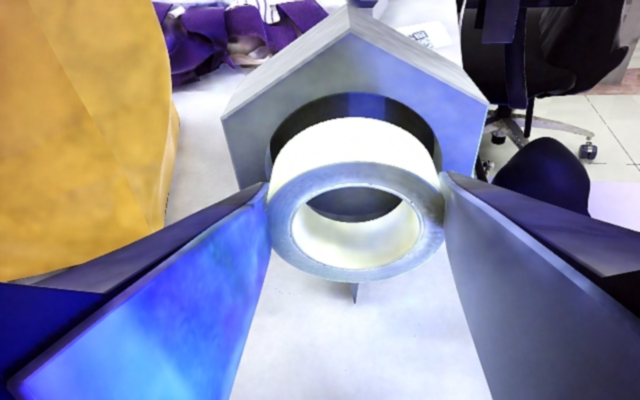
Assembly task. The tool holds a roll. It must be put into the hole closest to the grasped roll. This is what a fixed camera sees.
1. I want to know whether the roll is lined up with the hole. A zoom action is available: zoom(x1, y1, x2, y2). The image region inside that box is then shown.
zoom(200, 0, 540, 340)
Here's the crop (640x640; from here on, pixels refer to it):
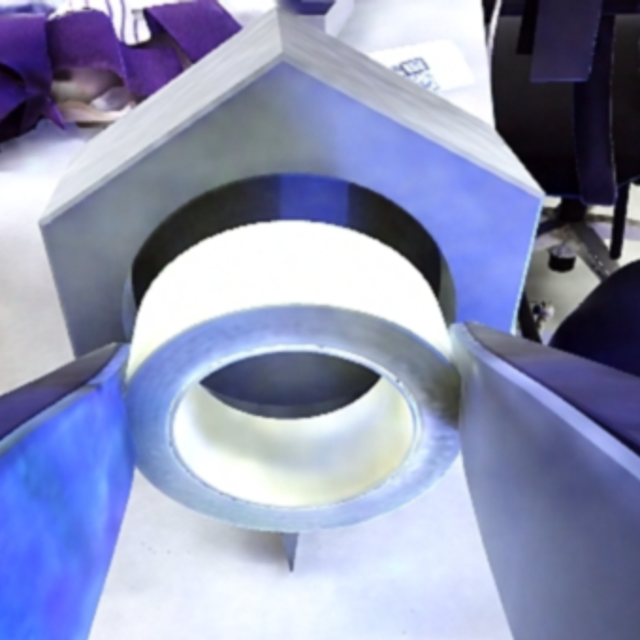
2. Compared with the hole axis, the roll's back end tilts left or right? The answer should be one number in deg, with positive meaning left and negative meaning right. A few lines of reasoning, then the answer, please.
Leading end at (287, 349)
10 mm back along its center line: (290, 397)
If it were straight, that would be at (290, 393)
The difference has a component of 0.7 px left
At about 7.2 px/mm, that's 0.7 / 7.2 = 0.1 mm
Its back end leans asin(0.1 / 10) = 1° that way, so its leading end points right
=> 1
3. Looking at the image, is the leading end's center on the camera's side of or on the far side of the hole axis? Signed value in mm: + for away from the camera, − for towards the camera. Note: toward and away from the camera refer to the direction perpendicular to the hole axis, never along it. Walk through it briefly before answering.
Leading end at (287, 349), hole at (287, 329)
Gap along the axis ≈ 4.2 mm
Pushed straight in, it lands at (286, 333)
Its miss has a component of 3.7 px away from the camera
Scale that way ≈ 5.27 px/mm
Offset = 3.7 / 5.27 = 0.7 mm
=> 0.7
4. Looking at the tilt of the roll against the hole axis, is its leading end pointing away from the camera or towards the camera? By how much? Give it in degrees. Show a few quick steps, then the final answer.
If it were straight, the roll would be seen about 37° from end-on
It's seen about 42° from end-on
Its back end leans 42 - 37 = 5° away from the camera, so its leading end points towards the camera
=> 5 degrees towards
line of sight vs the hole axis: 35 degrees
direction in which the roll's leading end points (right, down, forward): [0.03, -0.70, 0.72]
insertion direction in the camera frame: [0.03, -0.63, 0.77]
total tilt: 5 degrees
